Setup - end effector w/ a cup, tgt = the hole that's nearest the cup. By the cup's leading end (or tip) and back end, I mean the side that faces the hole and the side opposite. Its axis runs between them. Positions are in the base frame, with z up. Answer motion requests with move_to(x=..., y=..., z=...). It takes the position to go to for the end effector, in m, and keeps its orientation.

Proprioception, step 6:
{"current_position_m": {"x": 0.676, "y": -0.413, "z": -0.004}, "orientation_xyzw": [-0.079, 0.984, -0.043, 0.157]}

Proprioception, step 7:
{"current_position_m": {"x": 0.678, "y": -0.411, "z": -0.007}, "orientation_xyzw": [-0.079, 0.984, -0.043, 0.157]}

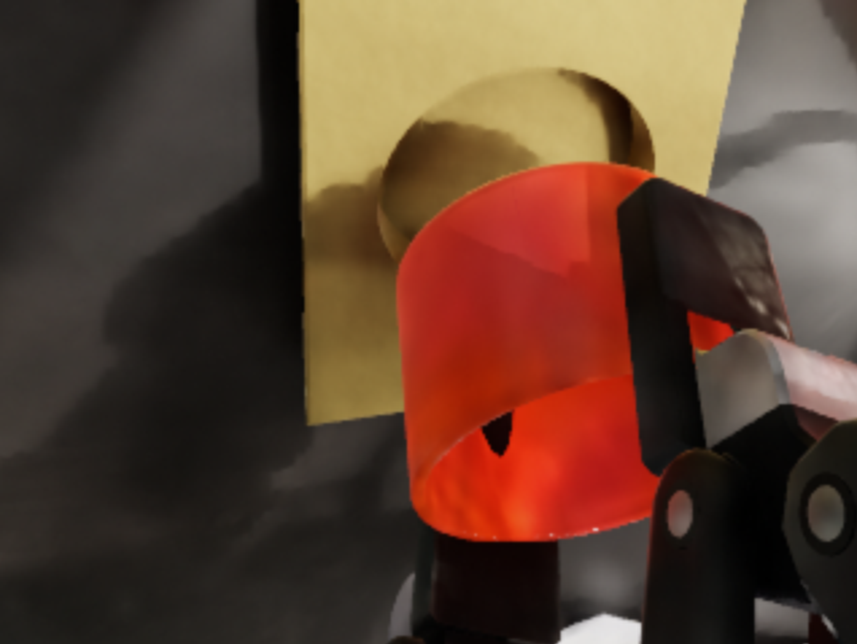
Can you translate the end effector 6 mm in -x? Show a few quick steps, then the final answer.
Now at {"x": 0.678, "y": -0.411, "z": -0.007}
Move by {"x": -0.006, "y": 0.000, "z": 0.000}
x: 0.678 - 0.006 = 0.672
y: -0.411 + 0.000 = -0.411
z: -0.007 + 0.000 = -0.007
Answer: move_to(x=0.672, y=-0.411, z=-0.007)
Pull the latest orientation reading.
[-0.079, 0.984, -0.043, 0.157]
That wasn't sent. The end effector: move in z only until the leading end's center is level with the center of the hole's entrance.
move_to(x=0.678, y=-0.411, z=-0.023)
